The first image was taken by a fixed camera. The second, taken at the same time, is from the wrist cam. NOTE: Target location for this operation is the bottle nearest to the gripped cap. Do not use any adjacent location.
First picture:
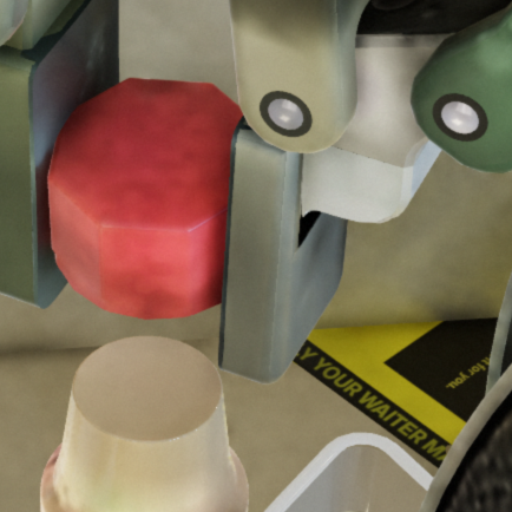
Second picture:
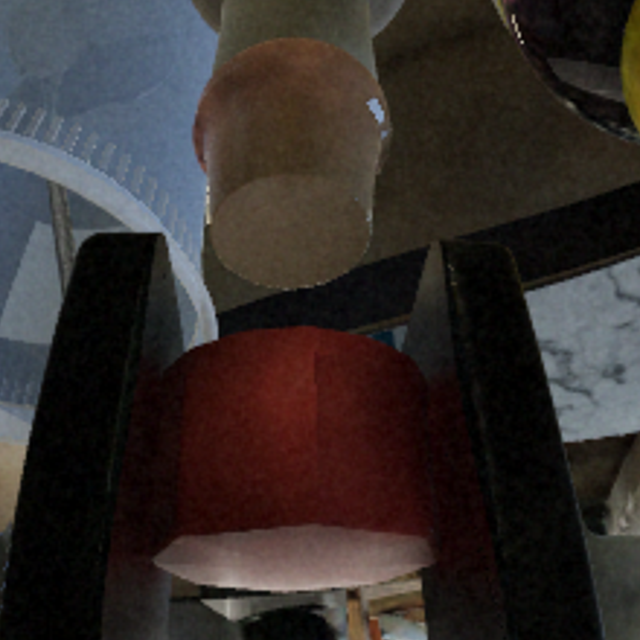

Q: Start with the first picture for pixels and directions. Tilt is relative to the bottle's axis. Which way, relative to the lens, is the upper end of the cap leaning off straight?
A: Toward the lens

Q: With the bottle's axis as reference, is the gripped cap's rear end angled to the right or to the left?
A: left

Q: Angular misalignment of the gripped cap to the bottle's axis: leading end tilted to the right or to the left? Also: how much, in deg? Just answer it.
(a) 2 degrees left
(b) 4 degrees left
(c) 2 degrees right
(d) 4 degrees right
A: c

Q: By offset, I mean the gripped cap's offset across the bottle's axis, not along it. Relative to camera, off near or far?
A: Far

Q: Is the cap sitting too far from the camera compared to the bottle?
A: Yes
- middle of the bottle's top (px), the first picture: (147, 387)
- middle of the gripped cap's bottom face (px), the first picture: (159, 239)
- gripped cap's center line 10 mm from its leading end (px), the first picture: (158, 179)
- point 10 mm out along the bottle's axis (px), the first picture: (148, 328)
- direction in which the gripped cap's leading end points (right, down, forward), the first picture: [0.03, 0.67, 0.74]
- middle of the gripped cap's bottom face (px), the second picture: (292, 402)
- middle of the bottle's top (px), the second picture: (290, 236)
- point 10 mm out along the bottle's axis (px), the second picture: (289, 305)
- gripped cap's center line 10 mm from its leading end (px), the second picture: (293, 510)
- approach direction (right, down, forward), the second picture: [-0.06, -0.85, 0.53]
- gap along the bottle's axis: 22.7 mm
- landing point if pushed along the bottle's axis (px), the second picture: (293, 224)
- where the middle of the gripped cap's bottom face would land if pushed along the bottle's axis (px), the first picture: (155, 378)

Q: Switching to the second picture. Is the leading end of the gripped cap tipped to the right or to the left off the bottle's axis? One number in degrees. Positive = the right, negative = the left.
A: 0
